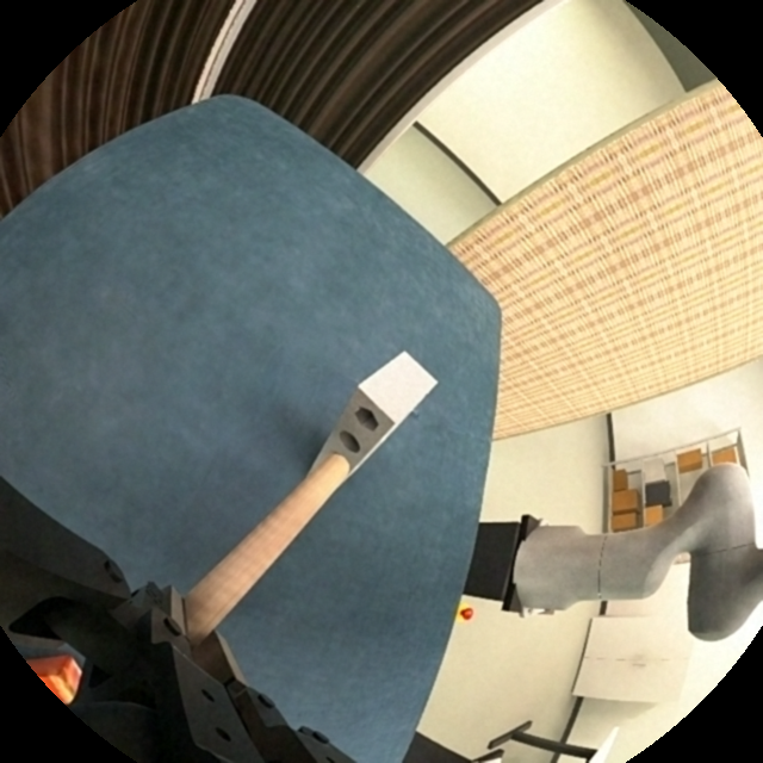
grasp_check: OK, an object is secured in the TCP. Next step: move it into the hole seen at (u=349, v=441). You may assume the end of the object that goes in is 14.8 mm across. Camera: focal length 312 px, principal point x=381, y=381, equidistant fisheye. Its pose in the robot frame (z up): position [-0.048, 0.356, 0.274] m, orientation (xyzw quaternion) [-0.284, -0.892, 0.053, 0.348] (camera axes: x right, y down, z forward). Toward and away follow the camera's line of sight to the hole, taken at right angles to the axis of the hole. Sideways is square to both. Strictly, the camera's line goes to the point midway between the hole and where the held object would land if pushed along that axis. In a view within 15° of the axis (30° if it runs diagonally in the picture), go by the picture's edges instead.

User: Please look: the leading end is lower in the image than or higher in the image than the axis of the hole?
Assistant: lower
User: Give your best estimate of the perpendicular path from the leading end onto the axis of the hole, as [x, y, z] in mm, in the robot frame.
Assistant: [0.0, -2.4, -12.7]
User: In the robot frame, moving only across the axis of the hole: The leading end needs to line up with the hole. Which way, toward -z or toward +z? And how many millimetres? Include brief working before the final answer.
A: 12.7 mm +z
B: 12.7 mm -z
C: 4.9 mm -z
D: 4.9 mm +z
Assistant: Move toward the bottom of the picture ≈ -5.5 mm, along [0.00, 0.97, 0.25]
Move away from the viewer ≈ 11.7 mm, along [0.00, 0.25, -0.97]
z: -5.5 × 0.25 + 11.7 × -0.97 = -12.7 mm
Answer: B
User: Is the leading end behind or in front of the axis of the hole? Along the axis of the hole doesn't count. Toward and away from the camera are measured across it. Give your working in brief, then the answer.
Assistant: Leading end at x=339, y=463, hole at x=349, y=441
Gap along the axis ≈ 21.0 mm
Pushed straight in, it lands at x=362, y=442
Its miss has a component of 9.5 px toward the viewer
Scale that way ≈ 0.81 px/mm
Offset = 9.5 / 0.81 = 11.7 mm
Answer: in front
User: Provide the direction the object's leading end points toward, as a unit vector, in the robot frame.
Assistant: [-0.93, 0.03, -0.37]
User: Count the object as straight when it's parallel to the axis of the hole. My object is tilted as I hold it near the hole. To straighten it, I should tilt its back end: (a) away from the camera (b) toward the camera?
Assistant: a
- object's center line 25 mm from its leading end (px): x=316, y=488
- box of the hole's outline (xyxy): [339, 430, 360, 452]
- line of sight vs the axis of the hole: 61°
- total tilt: 22°
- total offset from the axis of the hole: 13.0 mm
